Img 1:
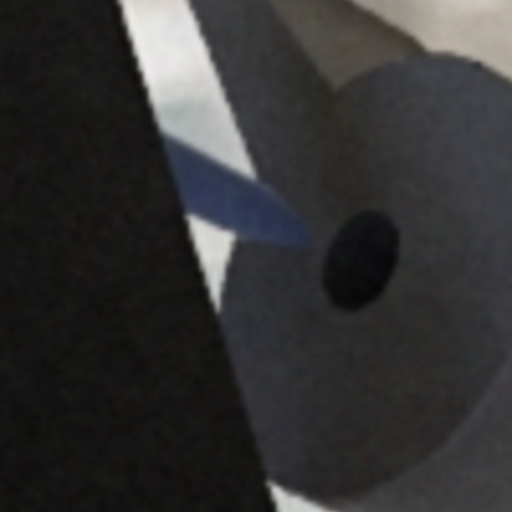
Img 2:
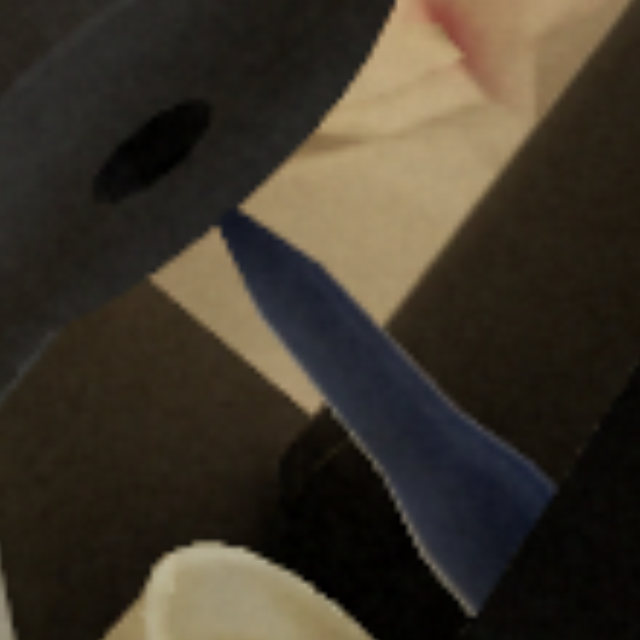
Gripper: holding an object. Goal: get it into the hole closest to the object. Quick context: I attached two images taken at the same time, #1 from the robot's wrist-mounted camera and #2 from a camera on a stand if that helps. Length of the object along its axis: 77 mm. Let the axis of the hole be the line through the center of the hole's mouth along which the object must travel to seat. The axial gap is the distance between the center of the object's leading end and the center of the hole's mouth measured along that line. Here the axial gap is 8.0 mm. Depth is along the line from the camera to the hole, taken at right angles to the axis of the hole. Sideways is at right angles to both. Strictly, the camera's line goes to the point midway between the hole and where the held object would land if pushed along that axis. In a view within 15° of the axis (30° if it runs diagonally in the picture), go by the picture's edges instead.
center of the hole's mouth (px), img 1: [360, 259]
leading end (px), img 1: [308, 238]
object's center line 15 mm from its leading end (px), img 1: [192, 182]
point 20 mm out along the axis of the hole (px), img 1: [213, 183]
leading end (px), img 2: [226, 215]
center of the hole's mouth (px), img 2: [152, 152]
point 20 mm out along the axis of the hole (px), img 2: [320, 353]
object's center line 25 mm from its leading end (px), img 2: [456, 484]
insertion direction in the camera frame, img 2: [-0.56, -0.70, 0.44]
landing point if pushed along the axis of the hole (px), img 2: [161, 138]
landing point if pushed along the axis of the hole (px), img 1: [366, 268]
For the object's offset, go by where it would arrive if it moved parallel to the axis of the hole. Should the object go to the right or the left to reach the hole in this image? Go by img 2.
The left
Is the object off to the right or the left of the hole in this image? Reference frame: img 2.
The right
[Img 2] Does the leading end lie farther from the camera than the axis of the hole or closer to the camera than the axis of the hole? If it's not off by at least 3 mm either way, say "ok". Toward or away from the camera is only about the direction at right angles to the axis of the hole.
ok
